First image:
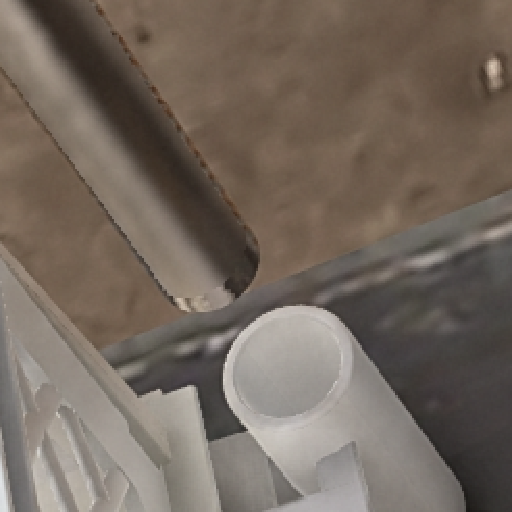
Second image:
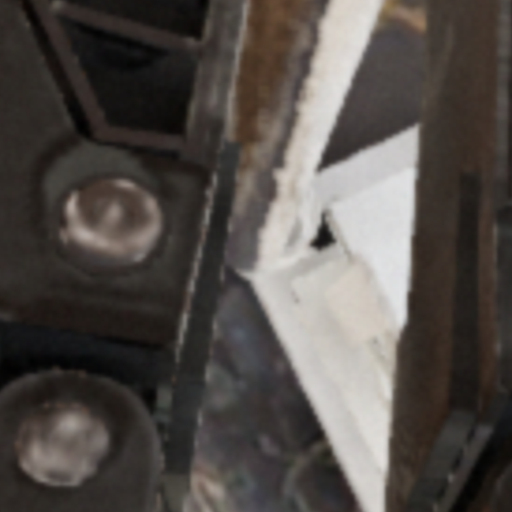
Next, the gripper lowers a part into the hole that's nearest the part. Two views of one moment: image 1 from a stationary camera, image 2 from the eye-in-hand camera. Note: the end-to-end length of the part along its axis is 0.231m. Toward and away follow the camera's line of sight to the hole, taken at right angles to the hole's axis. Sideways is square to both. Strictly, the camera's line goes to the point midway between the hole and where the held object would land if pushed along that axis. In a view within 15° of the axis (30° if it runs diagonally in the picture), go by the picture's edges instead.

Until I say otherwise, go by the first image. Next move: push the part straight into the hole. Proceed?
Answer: No. Shift the part 0.92 cm towards the camera. Then slide it straight in.
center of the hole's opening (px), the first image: [287, 366]
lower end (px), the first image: [207, 263]
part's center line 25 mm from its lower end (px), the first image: [149, 179]
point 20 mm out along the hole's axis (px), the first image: [239, 302]
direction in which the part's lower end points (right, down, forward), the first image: [0.32, 0.45, 0.83]
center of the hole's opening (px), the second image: [273, 213]
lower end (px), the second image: [248, 234]
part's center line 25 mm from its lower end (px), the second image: [253, 213]
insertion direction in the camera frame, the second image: [-0.01, 0.16, 0.99]
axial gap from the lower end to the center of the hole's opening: 1.93 cm
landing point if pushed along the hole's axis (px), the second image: [245, 244]
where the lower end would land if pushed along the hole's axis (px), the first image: [254, 324]

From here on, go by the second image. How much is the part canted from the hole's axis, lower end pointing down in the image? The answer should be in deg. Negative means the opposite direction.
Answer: 2

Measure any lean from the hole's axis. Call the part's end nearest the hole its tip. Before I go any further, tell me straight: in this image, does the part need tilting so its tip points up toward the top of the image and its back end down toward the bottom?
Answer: Yes
